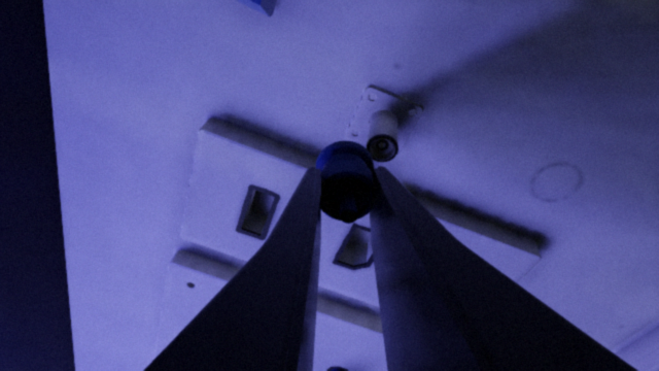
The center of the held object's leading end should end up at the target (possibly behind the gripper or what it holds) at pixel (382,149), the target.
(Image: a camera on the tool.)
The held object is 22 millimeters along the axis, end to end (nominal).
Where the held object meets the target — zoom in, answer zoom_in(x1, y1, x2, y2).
zoom_in(280, 80, 430, 230)
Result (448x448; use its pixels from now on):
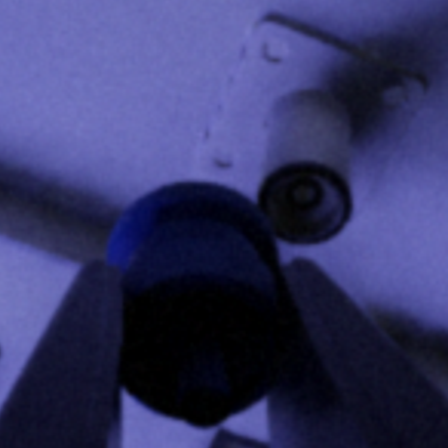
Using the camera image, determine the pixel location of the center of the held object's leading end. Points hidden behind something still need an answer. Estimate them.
(191, 255)
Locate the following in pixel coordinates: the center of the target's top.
(304, 206)
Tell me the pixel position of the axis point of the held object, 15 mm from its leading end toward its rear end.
(203, 356)
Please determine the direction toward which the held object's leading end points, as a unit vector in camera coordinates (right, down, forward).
[-0.03, -0.54, 0.84]
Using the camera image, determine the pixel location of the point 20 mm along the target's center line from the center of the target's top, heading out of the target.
(297, 344)
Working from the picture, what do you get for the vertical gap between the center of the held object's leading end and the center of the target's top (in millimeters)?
6.1 mm
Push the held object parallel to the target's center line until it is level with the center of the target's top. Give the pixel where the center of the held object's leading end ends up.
(198, 218)
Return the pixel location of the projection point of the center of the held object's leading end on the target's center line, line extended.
(302, 244)
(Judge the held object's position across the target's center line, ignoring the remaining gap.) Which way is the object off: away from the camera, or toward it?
away
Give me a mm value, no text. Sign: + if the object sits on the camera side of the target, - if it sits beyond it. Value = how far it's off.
-2.3
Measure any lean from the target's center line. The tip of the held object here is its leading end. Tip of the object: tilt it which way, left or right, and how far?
8.9° to the right
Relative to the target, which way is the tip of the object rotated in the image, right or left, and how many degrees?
Left, 8.9 degrees
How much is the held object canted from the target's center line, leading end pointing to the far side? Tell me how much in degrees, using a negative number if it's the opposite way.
3.5
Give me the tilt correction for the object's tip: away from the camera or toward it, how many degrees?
Toward the camera, 3.5°
